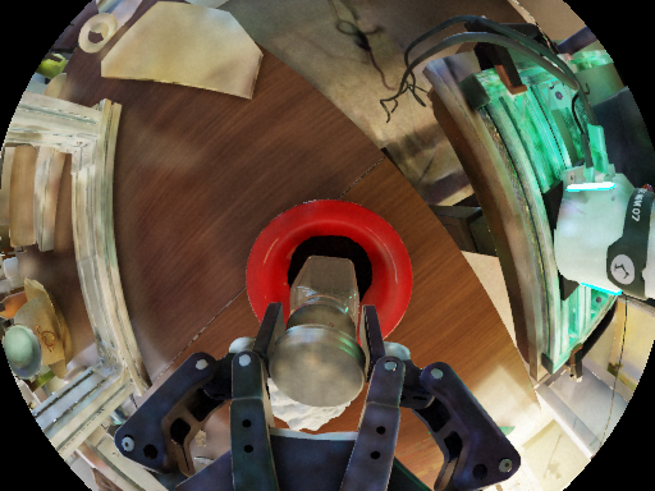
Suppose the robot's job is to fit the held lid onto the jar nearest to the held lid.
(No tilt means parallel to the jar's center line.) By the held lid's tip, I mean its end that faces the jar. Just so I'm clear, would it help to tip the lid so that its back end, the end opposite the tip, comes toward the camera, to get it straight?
Yes

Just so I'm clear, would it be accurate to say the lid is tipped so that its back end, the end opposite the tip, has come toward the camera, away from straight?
No
